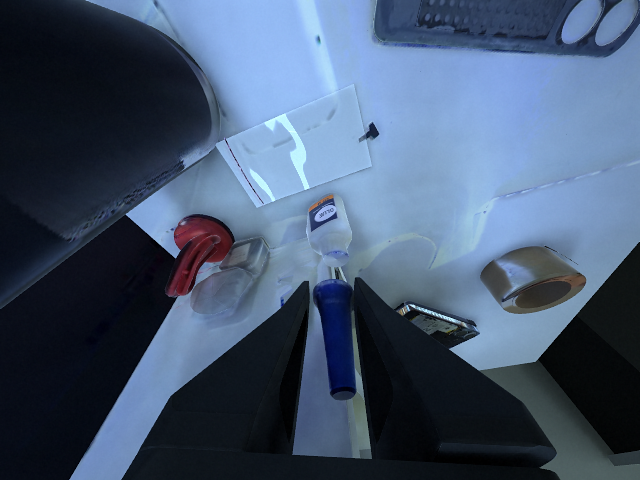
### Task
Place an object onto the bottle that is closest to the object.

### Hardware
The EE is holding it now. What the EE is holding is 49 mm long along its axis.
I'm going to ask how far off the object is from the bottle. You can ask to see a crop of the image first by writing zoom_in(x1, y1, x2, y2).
zoom_in(230, 200, 460, 430)
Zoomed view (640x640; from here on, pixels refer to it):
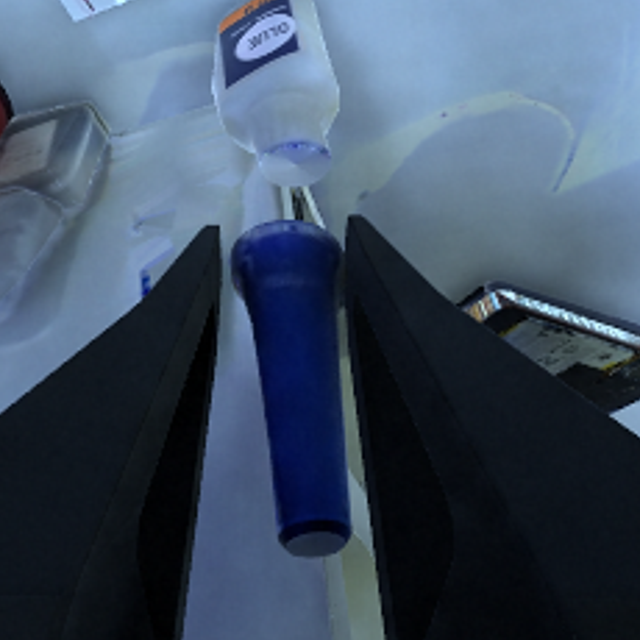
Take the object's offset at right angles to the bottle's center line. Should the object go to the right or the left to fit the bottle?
It should go to the right.
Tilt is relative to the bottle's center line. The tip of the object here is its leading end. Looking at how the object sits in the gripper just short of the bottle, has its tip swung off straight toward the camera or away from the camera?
Its tip has swung 5.8° away from the camera.
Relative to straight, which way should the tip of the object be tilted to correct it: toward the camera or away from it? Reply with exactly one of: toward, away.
toward
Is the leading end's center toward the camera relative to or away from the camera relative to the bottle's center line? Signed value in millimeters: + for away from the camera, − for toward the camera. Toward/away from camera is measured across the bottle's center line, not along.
-4
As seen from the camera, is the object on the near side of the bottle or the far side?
near
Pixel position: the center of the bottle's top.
(295, 164)
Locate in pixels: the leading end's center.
(286, 256)
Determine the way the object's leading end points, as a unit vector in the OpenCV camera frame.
[-0.03, -0.55, 0.84]
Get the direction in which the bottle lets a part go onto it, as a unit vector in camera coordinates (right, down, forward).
[-0.04, -0.63, 0.78]
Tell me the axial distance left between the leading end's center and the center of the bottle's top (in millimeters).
30
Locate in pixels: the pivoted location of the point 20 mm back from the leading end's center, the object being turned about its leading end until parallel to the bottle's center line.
(296, 352)
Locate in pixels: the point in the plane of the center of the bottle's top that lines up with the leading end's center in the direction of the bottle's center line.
(274, 154)
